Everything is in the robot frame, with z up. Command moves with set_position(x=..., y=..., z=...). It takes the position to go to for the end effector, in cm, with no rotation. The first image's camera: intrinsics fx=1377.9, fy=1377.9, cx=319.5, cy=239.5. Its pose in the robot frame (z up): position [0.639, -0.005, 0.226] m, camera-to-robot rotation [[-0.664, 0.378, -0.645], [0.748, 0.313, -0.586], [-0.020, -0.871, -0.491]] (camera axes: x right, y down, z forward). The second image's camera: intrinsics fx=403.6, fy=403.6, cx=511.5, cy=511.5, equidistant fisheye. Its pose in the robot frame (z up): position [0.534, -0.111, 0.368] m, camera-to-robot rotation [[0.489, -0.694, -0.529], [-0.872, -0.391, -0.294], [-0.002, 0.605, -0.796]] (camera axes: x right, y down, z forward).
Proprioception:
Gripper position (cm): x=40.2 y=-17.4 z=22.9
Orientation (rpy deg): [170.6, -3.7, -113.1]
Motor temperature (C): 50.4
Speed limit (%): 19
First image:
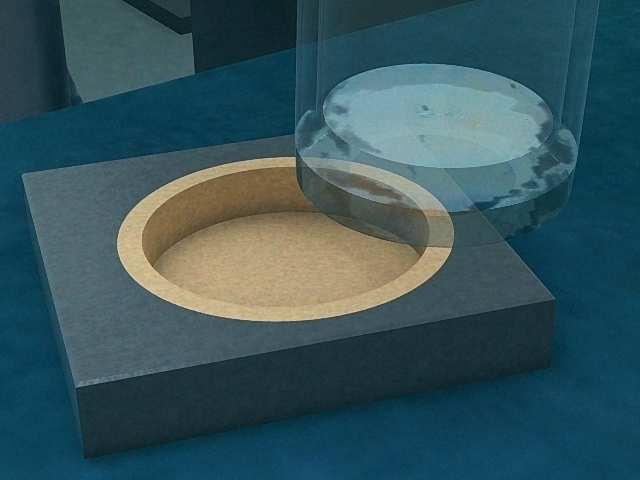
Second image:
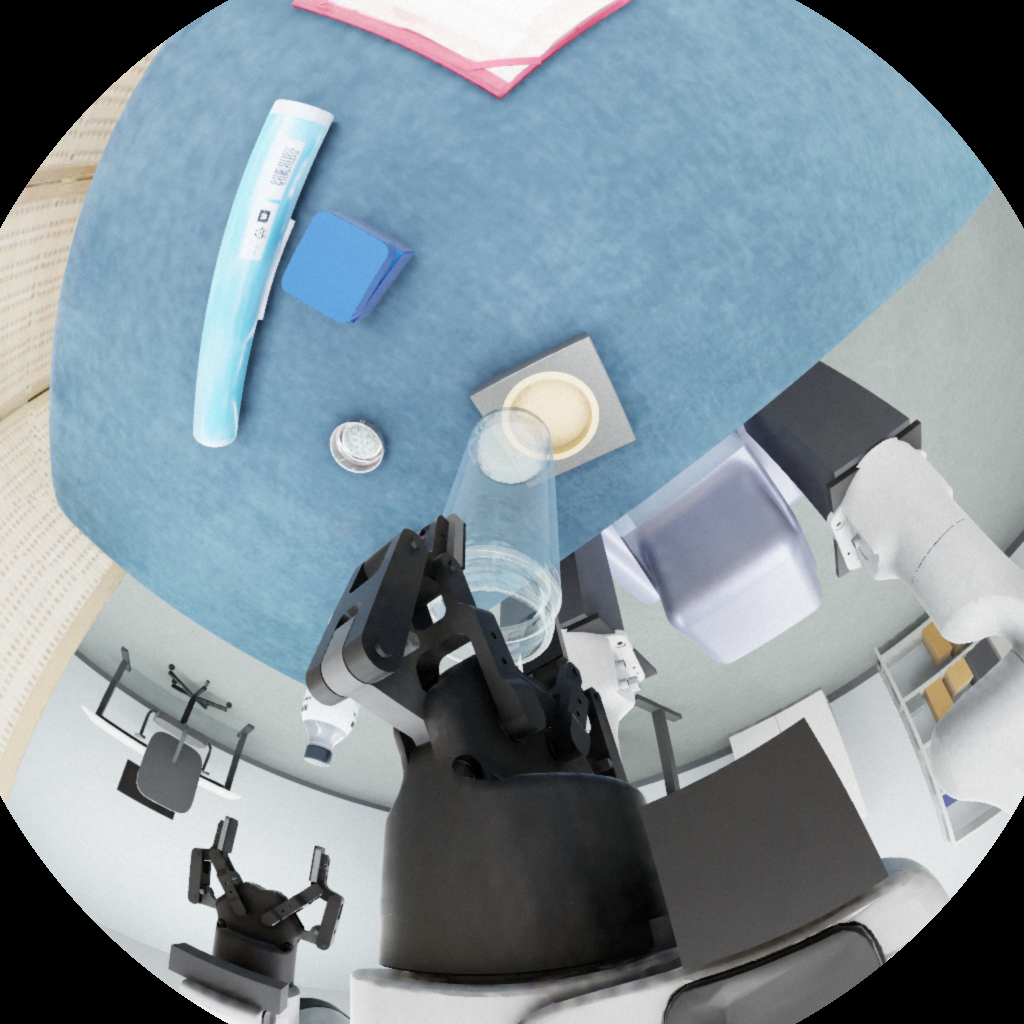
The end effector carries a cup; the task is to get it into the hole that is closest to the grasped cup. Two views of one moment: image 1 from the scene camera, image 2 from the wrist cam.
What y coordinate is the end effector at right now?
-17.4 cm

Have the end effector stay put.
set_position(x=40.2, y=-17.4, z=22.9)
